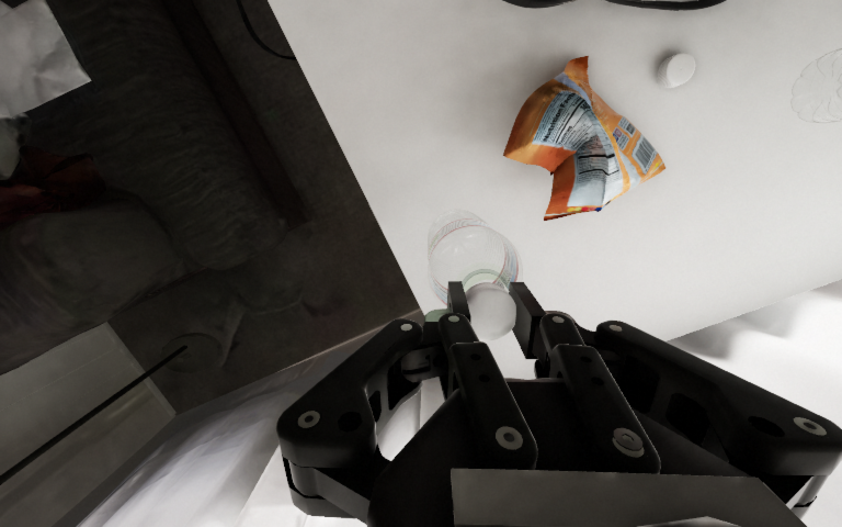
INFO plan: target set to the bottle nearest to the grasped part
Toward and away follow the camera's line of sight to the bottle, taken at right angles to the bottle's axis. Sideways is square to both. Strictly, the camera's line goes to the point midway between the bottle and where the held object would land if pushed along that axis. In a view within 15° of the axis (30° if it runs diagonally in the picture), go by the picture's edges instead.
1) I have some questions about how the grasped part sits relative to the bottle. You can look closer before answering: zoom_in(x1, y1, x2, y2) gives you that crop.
zoom_in(440, 230, 550, 340)
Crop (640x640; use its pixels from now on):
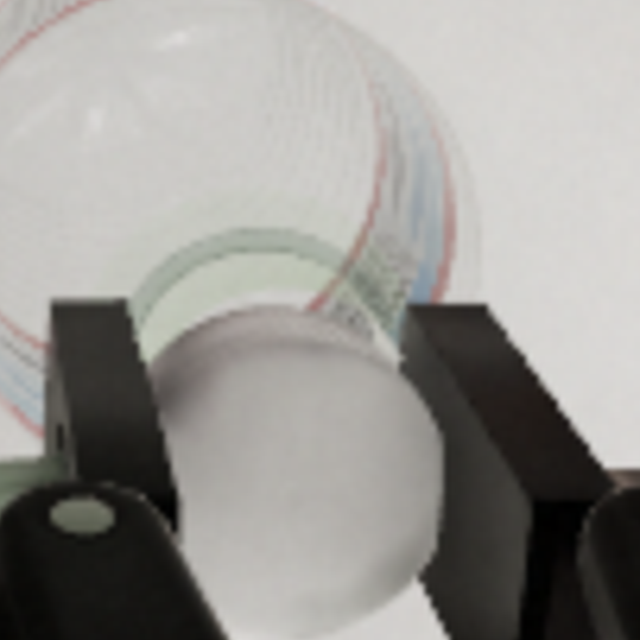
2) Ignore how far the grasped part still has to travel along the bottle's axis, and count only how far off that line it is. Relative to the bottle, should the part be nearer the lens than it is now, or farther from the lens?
Nearer
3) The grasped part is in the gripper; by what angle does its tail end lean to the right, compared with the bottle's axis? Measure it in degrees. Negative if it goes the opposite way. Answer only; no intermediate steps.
3
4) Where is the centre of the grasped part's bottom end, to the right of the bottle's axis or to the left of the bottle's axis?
Left
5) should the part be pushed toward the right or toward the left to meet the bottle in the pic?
toward the right
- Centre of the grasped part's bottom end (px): [266, 454]
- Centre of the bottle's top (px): [257, 371]
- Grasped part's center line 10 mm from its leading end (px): [289, 492]
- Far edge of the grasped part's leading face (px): [326, 585]
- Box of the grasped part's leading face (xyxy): [113, 305, 420, 598]
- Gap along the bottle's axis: 14.0 mm
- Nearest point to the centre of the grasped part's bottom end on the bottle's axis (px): [283, 427]
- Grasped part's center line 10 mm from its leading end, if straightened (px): [287, 502]
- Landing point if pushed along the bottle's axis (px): [241, 395]
